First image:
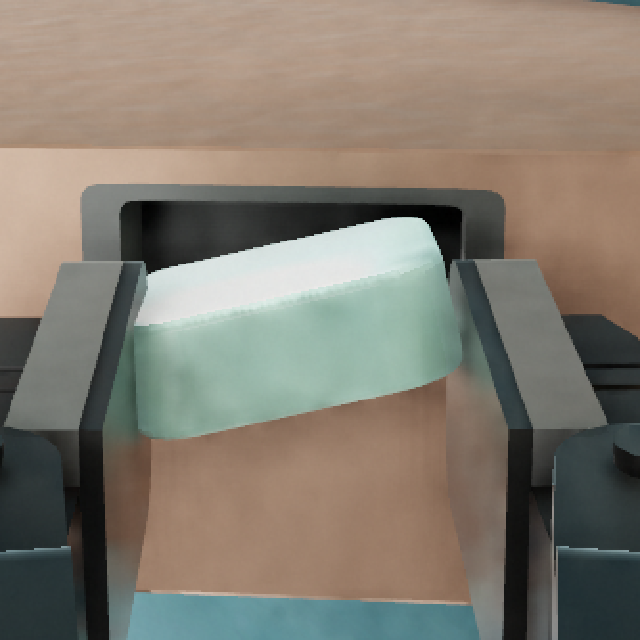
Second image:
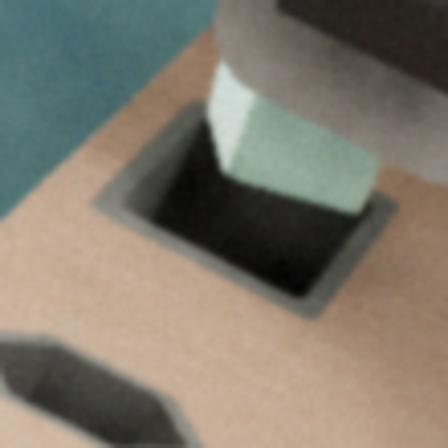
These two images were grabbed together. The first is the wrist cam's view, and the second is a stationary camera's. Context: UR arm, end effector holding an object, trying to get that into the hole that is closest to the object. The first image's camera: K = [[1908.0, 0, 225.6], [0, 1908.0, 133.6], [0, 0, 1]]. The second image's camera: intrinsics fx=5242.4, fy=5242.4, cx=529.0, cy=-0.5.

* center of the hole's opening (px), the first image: (291, 275)
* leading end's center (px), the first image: (287, 296)
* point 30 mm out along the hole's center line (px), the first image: (264, 413)
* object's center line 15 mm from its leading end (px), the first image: (286, 333)
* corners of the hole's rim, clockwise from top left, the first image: (118, 199), (465, 205), (462, 351), (123, 343)
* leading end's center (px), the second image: (282, 160)
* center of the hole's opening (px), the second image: (251, 204)
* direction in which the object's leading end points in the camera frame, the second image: [-0.30, 0.95, 0.14]
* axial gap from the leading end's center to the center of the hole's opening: 3.8 mm
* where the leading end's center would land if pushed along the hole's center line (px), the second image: (258, 208)
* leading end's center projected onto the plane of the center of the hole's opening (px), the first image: (290, 281)
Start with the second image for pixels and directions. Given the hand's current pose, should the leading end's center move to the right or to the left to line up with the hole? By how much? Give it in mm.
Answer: left, 0.5 mm
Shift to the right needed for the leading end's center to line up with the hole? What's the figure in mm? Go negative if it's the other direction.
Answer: -0.5
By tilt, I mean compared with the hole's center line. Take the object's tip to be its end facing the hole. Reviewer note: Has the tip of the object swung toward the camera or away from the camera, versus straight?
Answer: The tip has swung 4.5° toward the camera.
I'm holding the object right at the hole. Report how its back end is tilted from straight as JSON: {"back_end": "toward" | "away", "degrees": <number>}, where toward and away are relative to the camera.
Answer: {"back_end": "away", "degrees": 4.5}
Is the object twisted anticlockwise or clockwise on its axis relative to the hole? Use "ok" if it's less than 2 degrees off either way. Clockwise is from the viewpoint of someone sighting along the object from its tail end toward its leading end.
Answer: anticlockwise
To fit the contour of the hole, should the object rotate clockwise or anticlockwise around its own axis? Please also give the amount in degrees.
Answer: clockwise, 13.0 degrees
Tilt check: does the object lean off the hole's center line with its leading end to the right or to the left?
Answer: right
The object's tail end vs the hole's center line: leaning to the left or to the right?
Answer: left
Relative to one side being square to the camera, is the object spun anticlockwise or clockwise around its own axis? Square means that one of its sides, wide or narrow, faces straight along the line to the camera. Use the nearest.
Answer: anticlockwise
